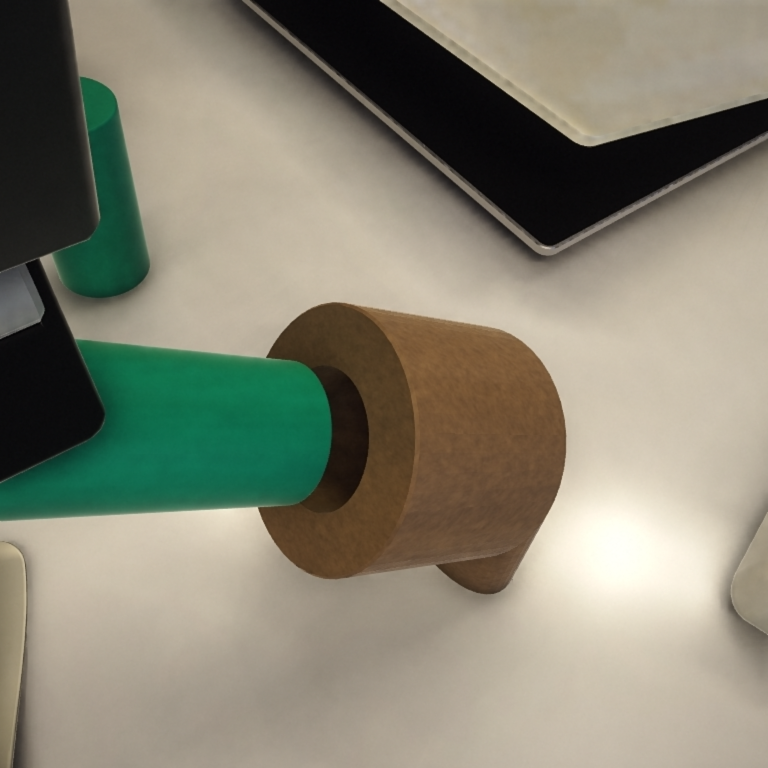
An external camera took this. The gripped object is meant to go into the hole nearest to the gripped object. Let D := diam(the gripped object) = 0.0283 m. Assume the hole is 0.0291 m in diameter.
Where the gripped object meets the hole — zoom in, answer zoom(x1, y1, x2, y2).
zoom(40, 190, 490, 640)
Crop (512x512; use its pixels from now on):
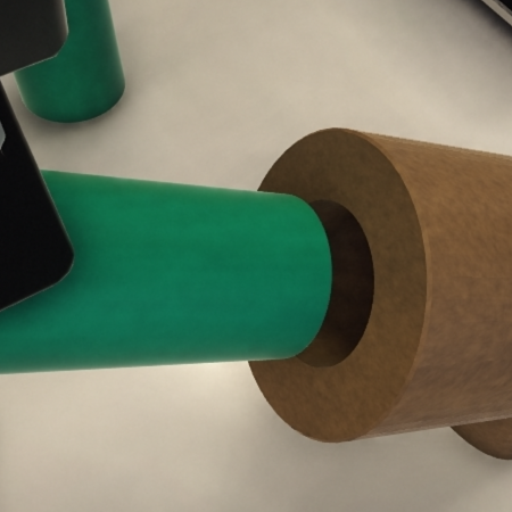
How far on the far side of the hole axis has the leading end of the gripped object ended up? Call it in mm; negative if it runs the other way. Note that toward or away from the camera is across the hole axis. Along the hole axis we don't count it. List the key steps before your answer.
Leading end at (282, 276), hole at (319, 283)
Gap along the axis ≈ 5.6 mm
Pushed straight in, it lands at (308, 276)
Its miss has a component of 10.7 px further from the camera
Scale that way ≈ 3.46 px/mm
Offset = 10.7 / 3.46 = 3.1 mm
Answer: 3.1
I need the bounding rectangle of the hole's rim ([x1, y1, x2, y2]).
[271, 199, 373, 367]
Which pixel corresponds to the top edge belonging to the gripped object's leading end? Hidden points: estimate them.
(284, 194)
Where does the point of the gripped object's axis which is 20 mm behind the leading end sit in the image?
(177, 273)
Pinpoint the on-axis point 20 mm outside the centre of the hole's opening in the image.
(218, 282)
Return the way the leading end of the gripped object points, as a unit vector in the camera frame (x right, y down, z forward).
[0.74, 0.06, 0.67]
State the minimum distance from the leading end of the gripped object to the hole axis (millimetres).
3.3 mm
